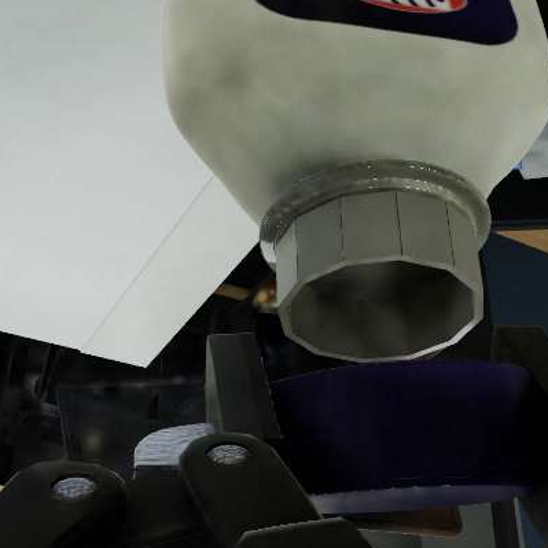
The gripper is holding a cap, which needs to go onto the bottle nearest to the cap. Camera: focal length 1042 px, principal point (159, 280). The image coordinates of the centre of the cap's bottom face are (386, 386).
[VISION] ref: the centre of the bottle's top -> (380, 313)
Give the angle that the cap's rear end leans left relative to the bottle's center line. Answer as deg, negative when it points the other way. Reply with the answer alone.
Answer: -1

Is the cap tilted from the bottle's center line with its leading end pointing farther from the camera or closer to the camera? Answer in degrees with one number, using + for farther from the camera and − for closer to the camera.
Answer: -16

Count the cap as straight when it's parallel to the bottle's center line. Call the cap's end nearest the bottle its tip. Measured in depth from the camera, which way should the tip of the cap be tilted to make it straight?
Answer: Away from the camera

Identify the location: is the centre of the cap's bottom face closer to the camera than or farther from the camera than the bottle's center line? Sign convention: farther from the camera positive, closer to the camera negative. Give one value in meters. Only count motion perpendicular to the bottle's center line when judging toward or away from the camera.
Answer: -0.0143

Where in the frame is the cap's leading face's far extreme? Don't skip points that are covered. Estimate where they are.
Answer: (387, 409)

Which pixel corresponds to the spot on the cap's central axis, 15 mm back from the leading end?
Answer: (395, 487)

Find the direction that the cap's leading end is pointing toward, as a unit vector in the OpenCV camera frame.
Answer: [-0.03, -0.96, 0.29]

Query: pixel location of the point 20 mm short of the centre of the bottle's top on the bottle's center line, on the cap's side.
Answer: (389, 419)

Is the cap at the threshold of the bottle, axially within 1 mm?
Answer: no

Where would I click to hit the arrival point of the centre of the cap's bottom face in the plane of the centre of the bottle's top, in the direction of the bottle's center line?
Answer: (376, 268)

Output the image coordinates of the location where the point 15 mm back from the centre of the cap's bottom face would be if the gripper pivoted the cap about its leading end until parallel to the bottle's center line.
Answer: (393, 480)

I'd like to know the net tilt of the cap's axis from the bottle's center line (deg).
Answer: 16°
